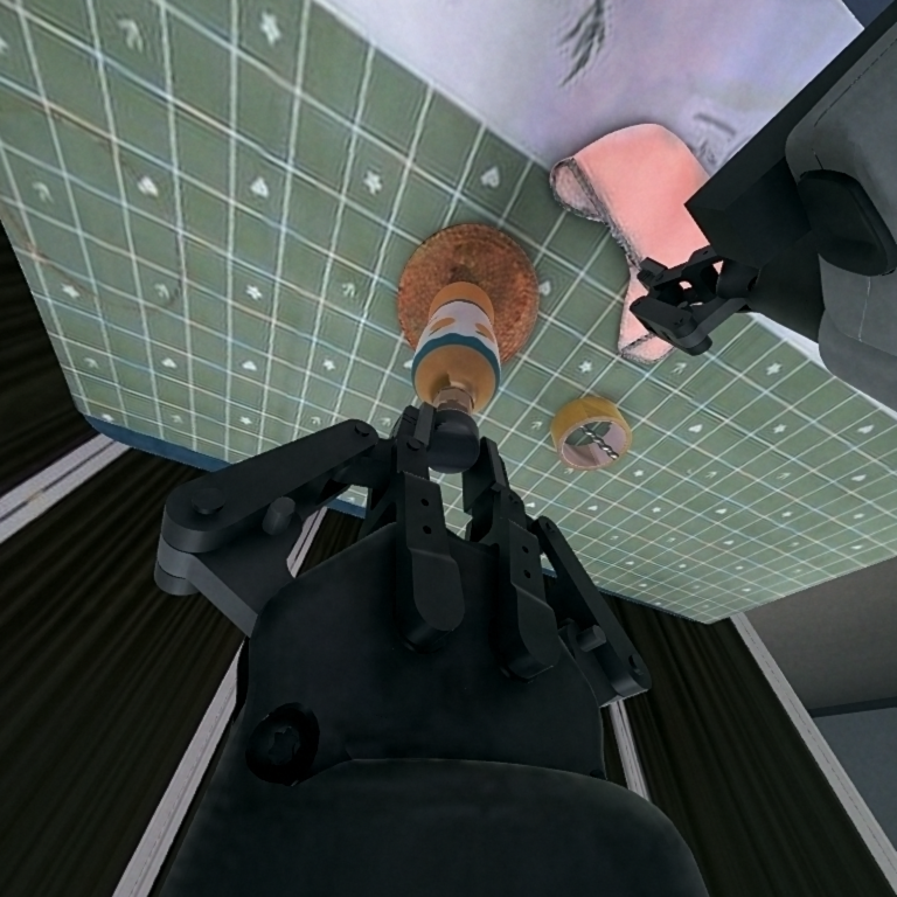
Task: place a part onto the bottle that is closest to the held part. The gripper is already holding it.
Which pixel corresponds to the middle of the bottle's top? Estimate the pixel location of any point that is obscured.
(451, 416)
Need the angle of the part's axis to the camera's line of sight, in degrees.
33.4°
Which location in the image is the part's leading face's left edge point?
(422, 429)
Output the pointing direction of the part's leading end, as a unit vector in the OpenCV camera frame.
[0.06, -0.59, 0.80]
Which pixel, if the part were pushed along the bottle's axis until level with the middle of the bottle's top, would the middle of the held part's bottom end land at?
(452, 409)
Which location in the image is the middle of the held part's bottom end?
(450, 432)
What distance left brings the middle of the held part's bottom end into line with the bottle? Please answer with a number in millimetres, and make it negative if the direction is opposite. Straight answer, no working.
0.1
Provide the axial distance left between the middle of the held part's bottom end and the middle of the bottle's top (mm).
21.2 mm
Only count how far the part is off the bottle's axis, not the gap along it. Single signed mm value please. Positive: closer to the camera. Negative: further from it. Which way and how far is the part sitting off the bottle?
4.8
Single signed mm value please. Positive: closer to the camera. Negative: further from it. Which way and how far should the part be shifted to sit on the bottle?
-4.8
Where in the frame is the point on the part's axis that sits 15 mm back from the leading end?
(448, 449)
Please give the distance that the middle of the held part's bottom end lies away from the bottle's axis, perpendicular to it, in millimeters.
4.8 mm
